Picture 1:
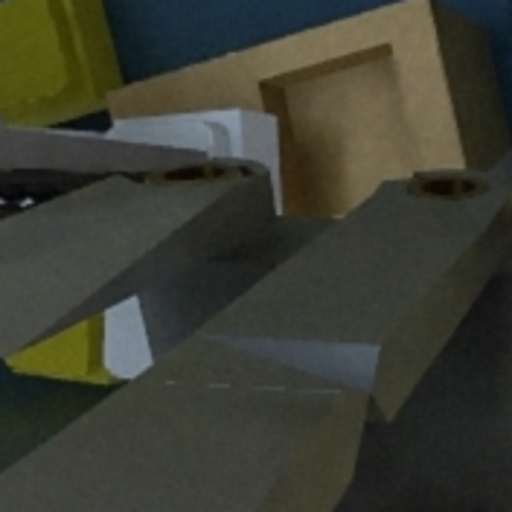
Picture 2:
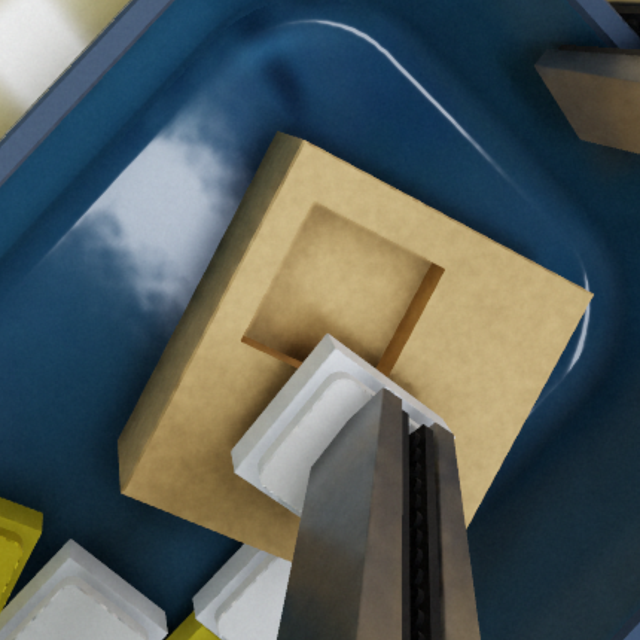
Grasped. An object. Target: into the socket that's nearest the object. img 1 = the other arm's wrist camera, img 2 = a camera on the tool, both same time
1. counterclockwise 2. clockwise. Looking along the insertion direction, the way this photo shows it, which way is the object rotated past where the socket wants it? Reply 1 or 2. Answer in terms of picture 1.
2

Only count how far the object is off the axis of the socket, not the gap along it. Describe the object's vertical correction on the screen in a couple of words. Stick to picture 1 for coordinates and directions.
Move it up

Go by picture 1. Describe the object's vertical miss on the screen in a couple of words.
Too far down

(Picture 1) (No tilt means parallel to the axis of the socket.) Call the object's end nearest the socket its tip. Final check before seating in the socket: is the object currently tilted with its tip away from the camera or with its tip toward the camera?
It is tilted with its tip 5° toward the camera.

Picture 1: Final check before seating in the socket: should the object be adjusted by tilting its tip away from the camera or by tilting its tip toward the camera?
It should be adjusted by tilting its tip 5° away from the camera.

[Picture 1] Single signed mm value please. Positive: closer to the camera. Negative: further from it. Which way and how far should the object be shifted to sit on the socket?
19.8

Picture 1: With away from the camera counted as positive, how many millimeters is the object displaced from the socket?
19.8 mm

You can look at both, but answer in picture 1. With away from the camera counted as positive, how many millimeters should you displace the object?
-19.8 mm
